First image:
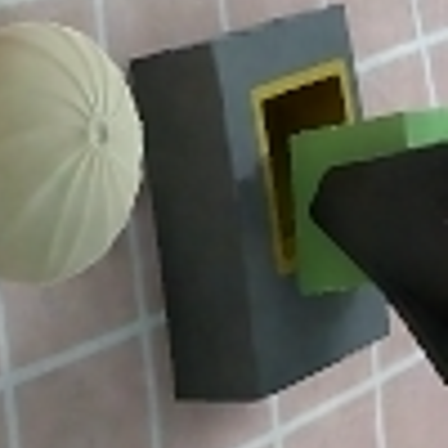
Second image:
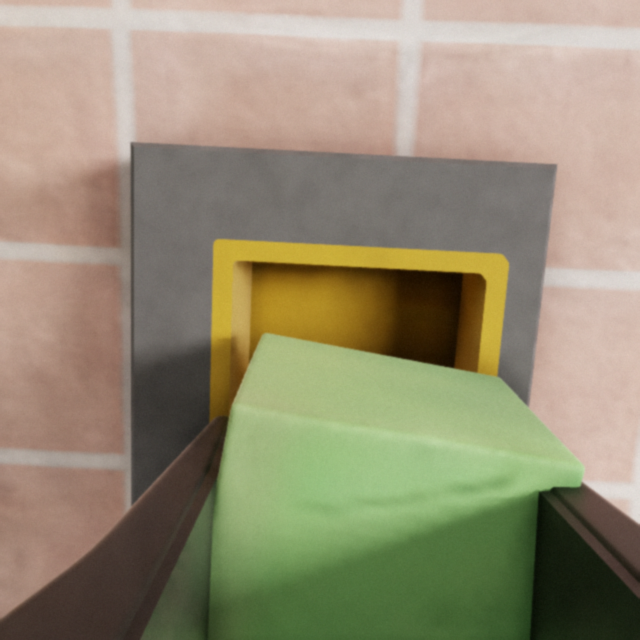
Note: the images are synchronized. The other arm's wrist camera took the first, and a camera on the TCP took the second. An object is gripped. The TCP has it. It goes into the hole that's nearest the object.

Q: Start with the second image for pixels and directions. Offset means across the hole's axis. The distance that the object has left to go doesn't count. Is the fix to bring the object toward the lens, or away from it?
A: Toward the lens, 11 mm.
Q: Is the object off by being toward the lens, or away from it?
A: Away from the lens, 11 mm.
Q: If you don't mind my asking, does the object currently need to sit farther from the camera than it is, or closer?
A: closer
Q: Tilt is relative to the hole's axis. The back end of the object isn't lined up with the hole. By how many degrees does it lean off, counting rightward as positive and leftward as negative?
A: +3°
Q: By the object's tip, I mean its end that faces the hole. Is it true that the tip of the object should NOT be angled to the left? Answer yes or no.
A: yes
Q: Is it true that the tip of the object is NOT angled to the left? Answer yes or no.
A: no
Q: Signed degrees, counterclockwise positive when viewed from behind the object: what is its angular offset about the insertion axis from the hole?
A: -8
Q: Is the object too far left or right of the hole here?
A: right
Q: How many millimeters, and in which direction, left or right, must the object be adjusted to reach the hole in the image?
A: 1 mm, left
